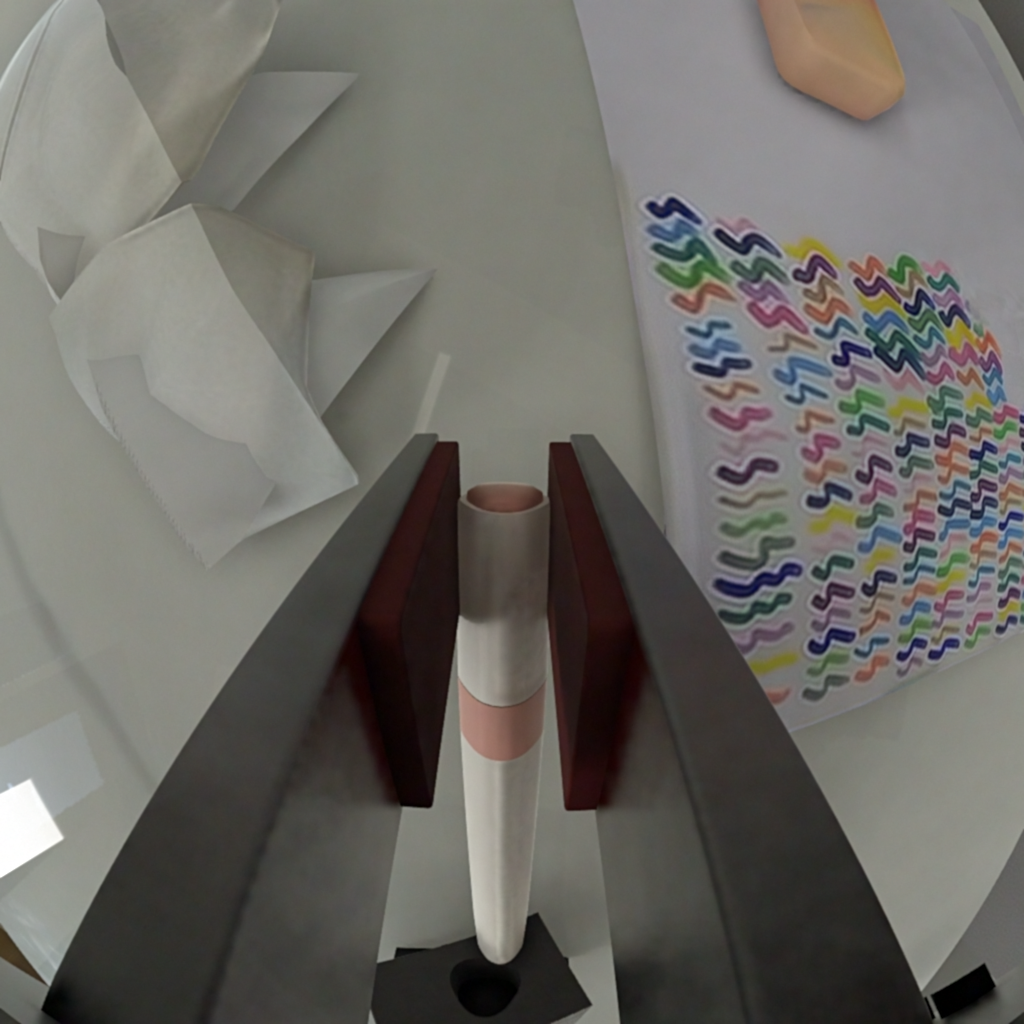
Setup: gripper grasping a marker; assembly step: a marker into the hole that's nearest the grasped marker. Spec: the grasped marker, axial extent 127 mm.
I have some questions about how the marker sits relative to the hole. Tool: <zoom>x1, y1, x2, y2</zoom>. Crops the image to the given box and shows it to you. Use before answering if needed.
<zoom>370, 784, 610, 1024</zoom>
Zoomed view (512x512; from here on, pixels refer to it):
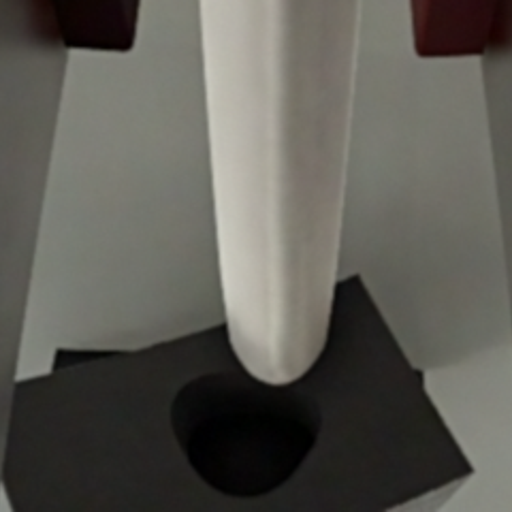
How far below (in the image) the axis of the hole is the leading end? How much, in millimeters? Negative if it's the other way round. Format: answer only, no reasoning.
-12.3
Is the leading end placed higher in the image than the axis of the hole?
yes
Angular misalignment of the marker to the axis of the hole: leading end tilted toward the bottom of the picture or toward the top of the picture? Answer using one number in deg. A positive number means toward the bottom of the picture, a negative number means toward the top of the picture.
+9
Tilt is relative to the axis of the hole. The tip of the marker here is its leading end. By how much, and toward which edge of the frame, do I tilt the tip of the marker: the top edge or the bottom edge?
9° toward the top edge
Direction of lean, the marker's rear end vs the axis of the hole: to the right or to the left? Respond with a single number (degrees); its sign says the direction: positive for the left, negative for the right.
0
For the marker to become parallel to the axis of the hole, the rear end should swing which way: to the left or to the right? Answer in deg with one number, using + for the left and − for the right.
0
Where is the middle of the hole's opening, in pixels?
(245, 428)
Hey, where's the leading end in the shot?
(277, 344)
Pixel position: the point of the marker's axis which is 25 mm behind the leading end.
(278, 259)
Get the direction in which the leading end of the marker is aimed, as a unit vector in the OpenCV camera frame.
[-0.02, 0.96, 0.28]
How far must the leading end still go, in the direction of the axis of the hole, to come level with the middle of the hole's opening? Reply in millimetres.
Hard to tell when looking along the axis: roughly 0 to 9 mm. A look from the side would help.
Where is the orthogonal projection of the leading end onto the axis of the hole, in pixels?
(245, 426)
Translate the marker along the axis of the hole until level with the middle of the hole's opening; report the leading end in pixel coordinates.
(277, 346)
